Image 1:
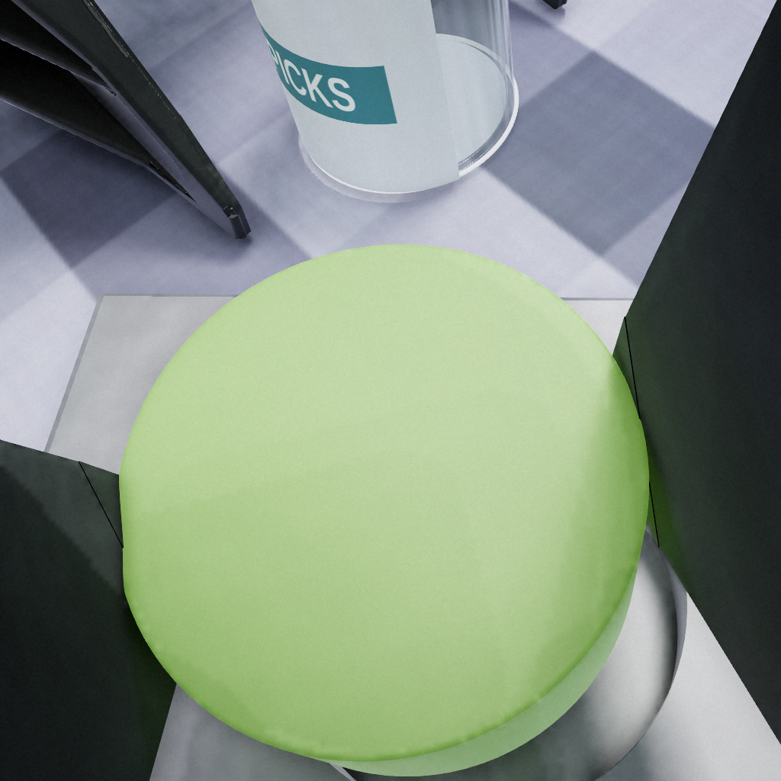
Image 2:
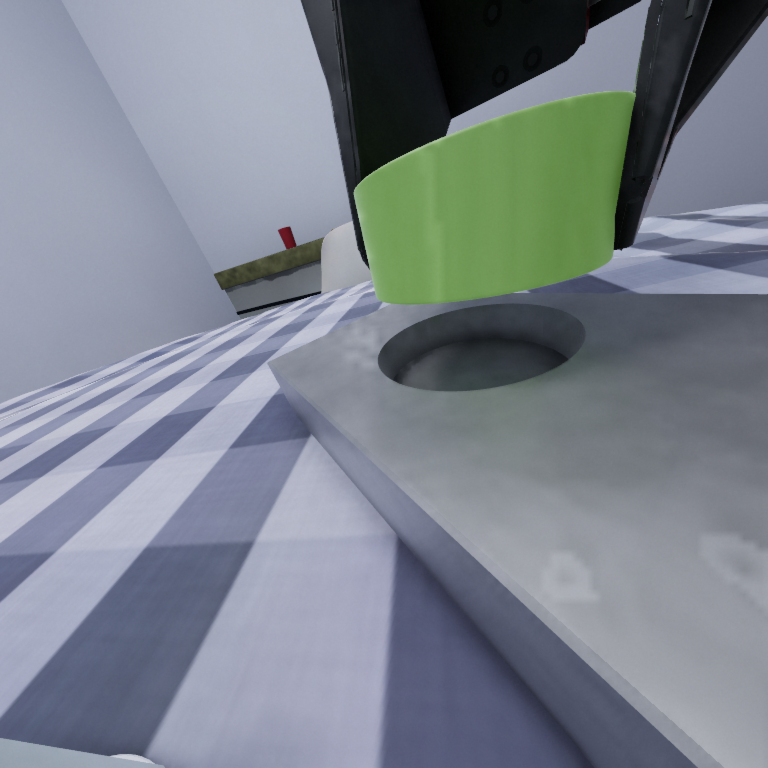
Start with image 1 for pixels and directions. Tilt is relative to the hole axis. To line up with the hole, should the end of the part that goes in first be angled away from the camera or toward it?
toward

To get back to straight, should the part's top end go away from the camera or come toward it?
Away

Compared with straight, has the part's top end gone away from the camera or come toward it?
Toward

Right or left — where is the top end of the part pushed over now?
It is pushed over to the left.

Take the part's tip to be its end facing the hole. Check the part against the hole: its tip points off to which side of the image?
Right

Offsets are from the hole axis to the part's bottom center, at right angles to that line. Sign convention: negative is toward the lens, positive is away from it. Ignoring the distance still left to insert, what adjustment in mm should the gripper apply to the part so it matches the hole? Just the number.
-2

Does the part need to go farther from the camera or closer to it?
Closer to the camera, by 2 mm.

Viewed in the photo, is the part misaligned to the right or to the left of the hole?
Left

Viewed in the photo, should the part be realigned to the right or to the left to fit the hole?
Right

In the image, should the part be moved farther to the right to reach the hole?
Yes
